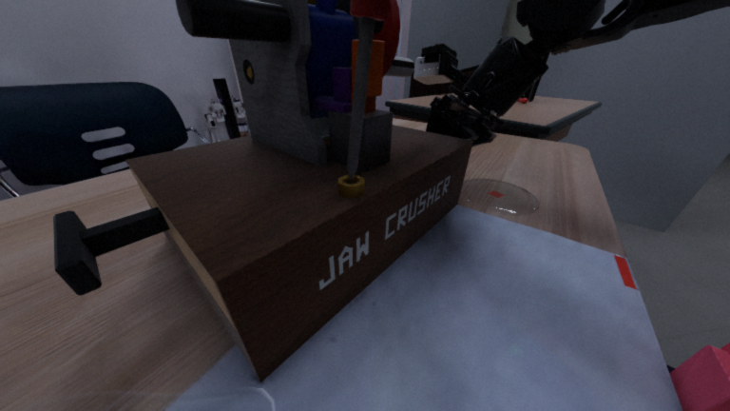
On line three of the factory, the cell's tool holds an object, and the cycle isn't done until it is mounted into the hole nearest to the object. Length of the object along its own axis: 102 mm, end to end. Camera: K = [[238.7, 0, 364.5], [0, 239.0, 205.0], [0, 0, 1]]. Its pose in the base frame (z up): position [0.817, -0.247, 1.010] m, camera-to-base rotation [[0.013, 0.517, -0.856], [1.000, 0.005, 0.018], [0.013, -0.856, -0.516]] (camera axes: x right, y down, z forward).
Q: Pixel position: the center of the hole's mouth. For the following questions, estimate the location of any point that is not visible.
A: (351, 180)
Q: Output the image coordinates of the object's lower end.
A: (350, 178)
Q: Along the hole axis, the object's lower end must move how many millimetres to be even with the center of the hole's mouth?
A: 3 mm
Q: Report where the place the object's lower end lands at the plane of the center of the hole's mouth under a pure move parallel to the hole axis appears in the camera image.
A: (350, 182)
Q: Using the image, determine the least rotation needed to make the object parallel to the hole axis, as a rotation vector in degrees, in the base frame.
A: [7, -4, 0]
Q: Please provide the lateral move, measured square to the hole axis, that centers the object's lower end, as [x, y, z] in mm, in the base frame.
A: [-3.2, 0.0, 0.0]
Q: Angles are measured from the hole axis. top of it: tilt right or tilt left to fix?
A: left
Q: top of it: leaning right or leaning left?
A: right
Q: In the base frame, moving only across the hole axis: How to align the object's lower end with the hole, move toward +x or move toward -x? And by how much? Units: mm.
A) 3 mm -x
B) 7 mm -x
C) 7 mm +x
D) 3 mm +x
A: A
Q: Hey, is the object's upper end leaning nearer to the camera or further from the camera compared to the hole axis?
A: Nearer
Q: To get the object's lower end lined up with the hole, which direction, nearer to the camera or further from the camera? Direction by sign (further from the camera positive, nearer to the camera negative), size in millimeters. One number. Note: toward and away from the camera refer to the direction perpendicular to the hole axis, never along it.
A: 3
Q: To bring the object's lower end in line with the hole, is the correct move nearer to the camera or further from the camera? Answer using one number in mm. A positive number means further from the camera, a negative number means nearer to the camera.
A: 3
